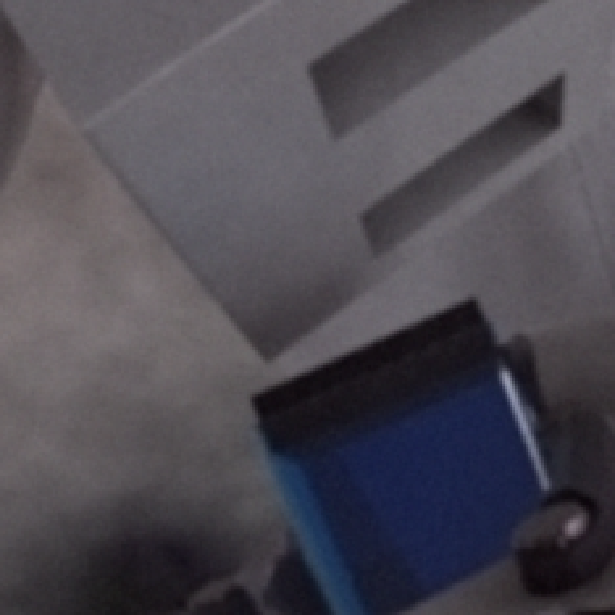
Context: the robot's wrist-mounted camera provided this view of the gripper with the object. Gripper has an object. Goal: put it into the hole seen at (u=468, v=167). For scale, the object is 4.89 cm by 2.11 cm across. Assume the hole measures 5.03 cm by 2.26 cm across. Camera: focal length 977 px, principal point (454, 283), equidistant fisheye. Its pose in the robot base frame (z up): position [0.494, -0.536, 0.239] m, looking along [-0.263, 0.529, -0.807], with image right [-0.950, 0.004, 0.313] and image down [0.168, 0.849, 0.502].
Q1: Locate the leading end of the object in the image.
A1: (369, 354)
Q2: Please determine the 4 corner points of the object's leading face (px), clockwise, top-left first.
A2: (247, 393), (473, 292), (484, 317), (276, 409)
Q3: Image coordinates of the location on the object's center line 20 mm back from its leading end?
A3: (408, 448)
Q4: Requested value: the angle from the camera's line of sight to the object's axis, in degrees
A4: 73°
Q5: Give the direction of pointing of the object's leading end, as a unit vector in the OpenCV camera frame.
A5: [-0.39, -0.87, 0.32]
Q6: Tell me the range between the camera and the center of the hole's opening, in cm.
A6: 19.7 cm
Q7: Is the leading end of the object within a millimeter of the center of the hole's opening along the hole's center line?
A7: No
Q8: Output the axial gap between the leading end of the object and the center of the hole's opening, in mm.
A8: 17.6 mm
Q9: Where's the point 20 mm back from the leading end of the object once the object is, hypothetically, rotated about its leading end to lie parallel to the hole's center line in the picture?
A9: (431, 434)
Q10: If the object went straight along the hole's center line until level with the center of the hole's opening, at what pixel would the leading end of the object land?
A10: (318, 288)
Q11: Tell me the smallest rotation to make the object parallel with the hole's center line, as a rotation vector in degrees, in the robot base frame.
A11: [6, -11, 9]
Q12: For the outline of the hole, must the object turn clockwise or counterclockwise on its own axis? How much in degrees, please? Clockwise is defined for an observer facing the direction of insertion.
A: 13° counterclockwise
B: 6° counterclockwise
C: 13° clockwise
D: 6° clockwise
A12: D
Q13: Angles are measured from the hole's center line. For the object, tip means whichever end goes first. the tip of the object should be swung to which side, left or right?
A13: left
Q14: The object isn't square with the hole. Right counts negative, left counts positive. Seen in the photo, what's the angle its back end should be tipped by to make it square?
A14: -15°
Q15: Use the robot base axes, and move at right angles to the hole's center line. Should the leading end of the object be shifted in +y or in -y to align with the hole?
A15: -y
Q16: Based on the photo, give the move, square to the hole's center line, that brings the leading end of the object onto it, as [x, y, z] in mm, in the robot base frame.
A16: [-32.9, -19.8, -4.1]
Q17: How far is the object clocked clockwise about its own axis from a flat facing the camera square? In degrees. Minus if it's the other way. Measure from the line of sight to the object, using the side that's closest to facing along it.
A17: -7
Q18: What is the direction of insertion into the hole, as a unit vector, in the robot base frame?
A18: [0.37, -0.45, -0.81]
